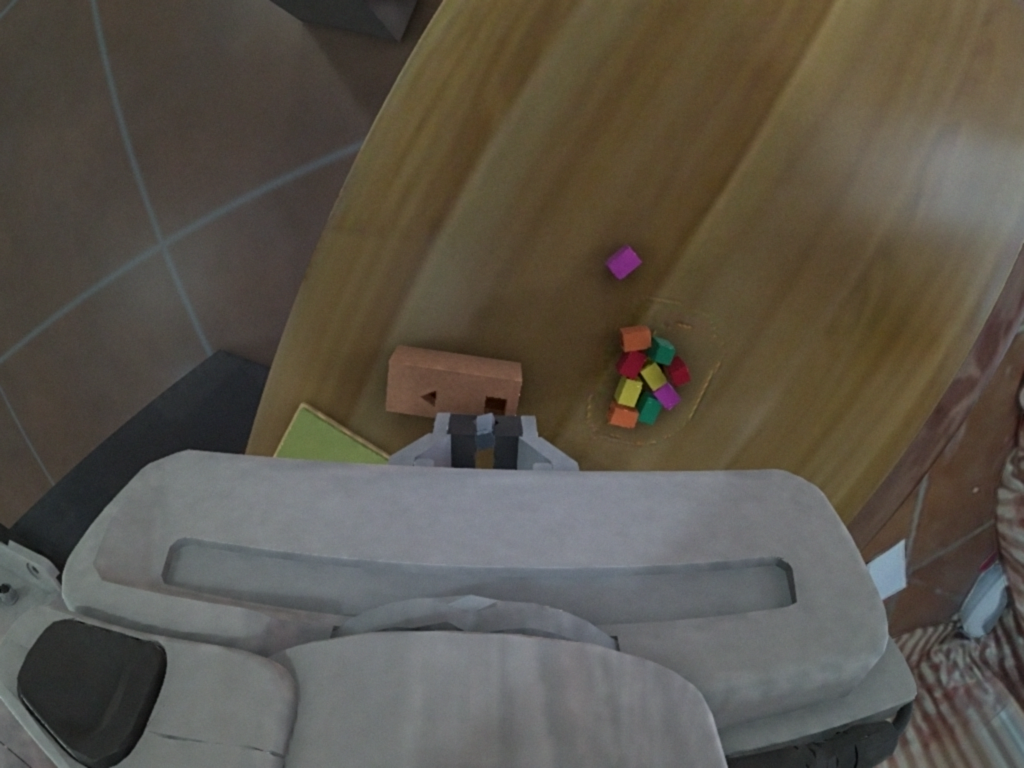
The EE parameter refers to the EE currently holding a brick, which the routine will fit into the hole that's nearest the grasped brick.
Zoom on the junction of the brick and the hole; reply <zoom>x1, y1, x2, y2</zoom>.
<zoom>430, 370, 530, 470</zoom>
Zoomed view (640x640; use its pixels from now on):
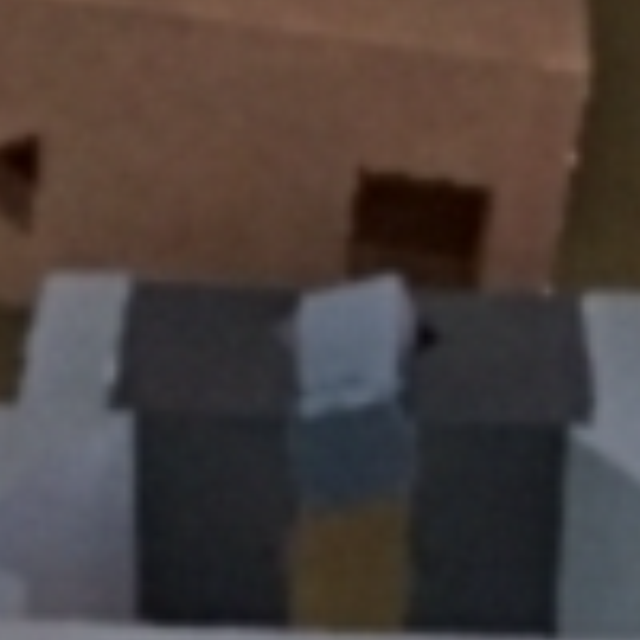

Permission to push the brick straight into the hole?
Not yet. Tilt the brick's back end 8° to the near side, pivoting on its leading end. Turn it 26° clockwise, as seen from its back end. Move the brick 3 mm right and 3 mm to the near side. Then push it straight in.

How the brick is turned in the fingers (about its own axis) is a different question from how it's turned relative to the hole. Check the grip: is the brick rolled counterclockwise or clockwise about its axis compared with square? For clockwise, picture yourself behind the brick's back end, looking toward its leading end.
counterclockwise

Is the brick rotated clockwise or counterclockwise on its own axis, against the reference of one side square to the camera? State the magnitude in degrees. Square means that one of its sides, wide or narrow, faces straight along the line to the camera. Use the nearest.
21° counterclockwise
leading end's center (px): (356, 337)
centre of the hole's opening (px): (417, 240)
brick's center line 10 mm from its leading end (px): (351, 442)
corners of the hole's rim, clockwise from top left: (359, 168), (497, 188), (475, 310), (339, 291)
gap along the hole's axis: 7 mm
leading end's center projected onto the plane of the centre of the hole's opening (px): (360, 282)
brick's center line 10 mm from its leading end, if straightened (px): (351, 421)
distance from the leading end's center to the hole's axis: 5 mm
